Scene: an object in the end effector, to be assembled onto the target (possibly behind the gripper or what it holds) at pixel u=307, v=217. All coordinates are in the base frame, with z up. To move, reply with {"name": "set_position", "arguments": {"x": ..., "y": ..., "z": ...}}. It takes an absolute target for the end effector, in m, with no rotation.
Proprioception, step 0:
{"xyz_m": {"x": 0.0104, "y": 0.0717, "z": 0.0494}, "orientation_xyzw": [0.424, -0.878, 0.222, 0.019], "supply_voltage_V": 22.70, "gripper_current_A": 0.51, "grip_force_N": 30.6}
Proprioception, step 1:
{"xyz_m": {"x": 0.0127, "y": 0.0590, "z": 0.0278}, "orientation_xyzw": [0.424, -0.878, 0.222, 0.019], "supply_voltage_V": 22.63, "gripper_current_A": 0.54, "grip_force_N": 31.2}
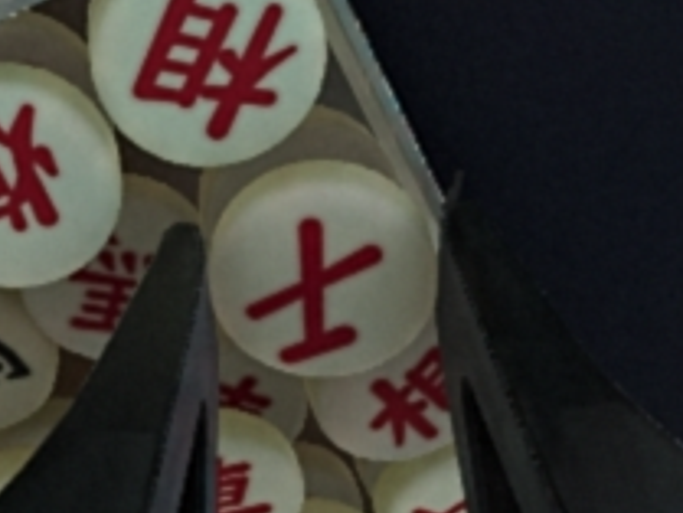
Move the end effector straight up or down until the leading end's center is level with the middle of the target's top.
{"name": "set_position", "arguments": {"x": 0.0127, "y": 0.0590, "z": 0.0191}}

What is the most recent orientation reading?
[0.424, -0.878, 0.222, 0.019]
